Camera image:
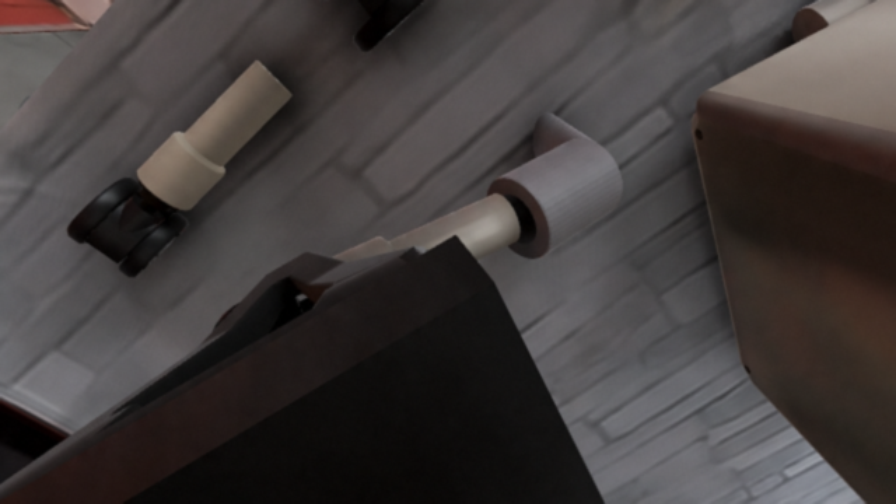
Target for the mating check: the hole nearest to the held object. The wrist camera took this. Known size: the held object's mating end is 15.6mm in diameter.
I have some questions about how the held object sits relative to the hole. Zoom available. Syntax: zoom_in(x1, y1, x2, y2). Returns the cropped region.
zoom_in(430, 130, 570, 270)
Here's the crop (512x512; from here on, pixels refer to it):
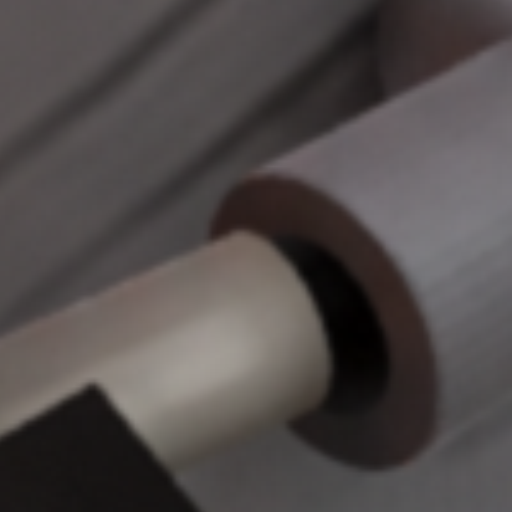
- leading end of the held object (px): (279, 318)
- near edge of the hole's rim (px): (369, 297)
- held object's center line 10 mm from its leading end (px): (175, 367)
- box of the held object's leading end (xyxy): [228, 229, 333, 405]
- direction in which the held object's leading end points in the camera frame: [0.88, -0.41, 0.25]
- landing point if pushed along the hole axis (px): (294, 310)
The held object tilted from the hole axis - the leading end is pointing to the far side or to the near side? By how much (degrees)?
10 degrees to the near side
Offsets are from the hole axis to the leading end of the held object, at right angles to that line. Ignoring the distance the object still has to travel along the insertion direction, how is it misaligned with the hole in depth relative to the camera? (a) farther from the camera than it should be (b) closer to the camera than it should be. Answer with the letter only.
a
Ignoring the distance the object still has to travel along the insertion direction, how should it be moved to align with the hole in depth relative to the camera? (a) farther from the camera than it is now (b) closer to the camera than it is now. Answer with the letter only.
b
